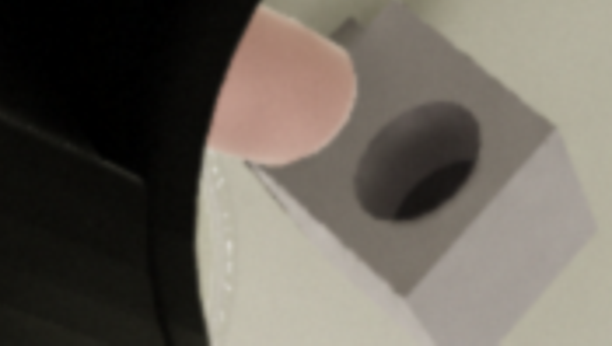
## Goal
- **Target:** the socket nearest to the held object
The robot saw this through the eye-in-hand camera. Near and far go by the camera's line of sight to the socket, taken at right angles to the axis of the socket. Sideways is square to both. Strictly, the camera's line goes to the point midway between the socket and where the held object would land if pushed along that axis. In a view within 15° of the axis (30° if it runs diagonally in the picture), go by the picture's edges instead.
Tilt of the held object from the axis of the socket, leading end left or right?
Right
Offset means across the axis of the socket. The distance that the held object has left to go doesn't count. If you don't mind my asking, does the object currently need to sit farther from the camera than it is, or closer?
farther
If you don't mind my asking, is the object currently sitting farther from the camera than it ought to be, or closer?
closer
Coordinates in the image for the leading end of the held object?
(326, 115)
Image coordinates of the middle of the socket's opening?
(417, 161)
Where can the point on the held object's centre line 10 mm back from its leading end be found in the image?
(272, 92)
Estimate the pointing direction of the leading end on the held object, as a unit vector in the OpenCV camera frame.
[0.57, 0.36, 0.74]
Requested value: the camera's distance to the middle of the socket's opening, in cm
26.5 cm
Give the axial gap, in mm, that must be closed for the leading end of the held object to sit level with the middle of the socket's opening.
35.4 mm
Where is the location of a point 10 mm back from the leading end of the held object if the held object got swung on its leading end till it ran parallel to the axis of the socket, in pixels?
(304, 82)
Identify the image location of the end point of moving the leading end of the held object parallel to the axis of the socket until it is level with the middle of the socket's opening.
(392, 216)
